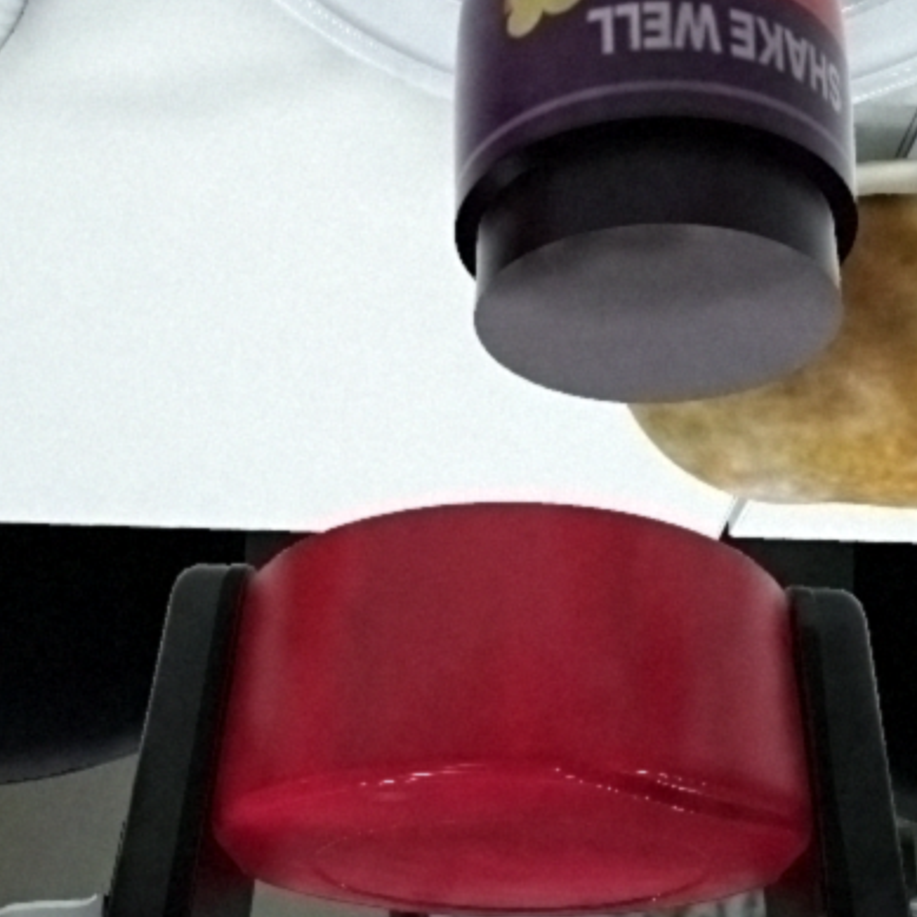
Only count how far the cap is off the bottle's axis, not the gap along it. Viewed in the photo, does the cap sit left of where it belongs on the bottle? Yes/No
Yes

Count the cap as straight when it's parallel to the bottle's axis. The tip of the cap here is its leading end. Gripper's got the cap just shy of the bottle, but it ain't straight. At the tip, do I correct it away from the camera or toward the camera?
Toward

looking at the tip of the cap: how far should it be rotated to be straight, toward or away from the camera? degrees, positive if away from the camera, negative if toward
-7°

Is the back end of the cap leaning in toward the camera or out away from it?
toward

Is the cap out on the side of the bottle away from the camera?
No
